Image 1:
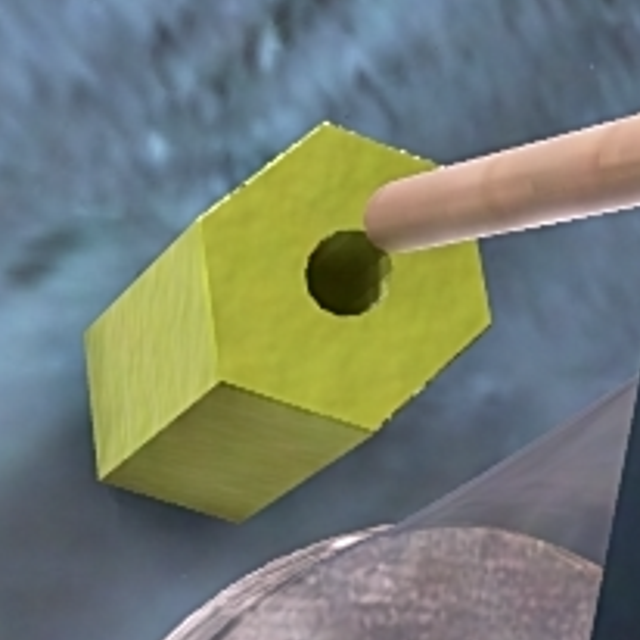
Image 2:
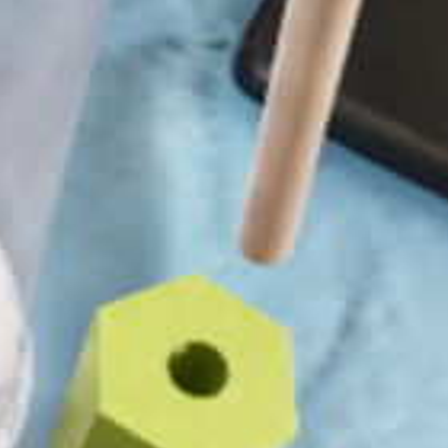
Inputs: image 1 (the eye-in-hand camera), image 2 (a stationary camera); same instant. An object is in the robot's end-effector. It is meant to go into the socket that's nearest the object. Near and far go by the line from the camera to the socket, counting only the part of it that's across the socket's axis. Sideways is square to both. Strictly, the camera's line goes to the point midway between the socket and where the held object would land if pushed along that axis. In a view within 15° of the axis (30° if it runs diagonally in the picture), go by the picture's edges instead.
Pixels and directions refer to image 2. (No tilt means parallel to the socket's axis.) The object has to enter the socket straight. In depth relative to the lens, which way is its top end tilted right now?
Away from the lens
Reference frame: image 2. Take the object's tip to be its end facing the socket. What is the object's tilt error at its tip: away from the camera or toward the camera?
The tip is off by 4° toward the camera.
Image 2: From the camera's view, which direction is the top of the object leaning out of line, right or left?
Left
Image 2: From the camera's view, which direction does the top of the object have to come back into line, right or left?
Right
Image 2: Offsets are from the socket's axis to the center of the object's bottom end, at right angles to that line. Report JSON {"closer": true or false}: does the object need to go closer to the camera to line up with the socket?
{"closer": true}
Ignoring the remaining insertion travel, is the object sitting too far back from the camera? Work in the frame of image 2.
Yes.
